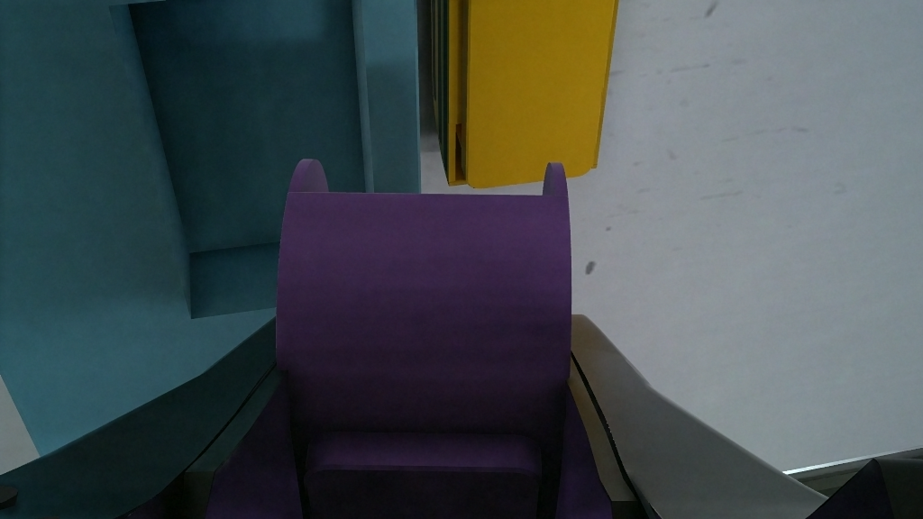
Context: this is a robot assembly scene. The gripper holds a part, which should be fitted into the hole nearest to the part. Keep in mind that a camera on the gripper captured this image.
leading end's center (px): [436, 275]
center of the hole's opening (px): [265, 171]
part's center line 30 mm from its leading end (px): [428, 443]
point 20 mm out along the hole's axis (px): [273, 253]
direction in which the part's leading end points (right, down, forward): [0.02, -0.70, 0.72]
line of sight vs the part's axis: 45°
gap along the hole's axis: 32 mm
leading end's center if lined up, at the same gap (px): [279, 312]
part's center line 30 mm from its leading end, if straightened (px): [478, 442]
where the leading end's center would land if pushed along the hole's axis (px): [402, 139]
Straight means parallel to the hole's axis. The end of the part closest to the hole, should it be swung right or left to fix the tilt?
It should be swung left.
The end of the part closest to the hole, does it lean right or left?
It leans right.
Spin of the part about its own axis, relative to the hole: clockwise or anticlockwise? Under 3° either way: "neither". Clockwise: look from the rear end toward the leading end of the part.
neither
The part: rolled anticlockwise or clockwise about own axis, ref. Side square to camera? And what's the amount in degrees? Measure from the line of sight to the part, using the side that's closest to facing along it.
anticlockwise, 3°
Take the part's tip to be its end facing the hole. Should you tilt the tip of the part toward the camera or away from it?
toward
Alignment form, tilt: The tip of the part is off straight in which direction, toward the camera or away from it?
The tip is off straight by 2° away from the camera.
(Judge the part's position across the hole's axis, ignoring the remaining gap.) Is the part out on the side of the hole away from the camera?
No
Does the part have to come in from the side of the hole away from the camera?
No
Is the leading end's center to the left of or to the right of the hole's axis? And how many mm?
right, 24 mm
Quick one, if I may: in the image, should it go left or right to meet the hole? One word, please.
left
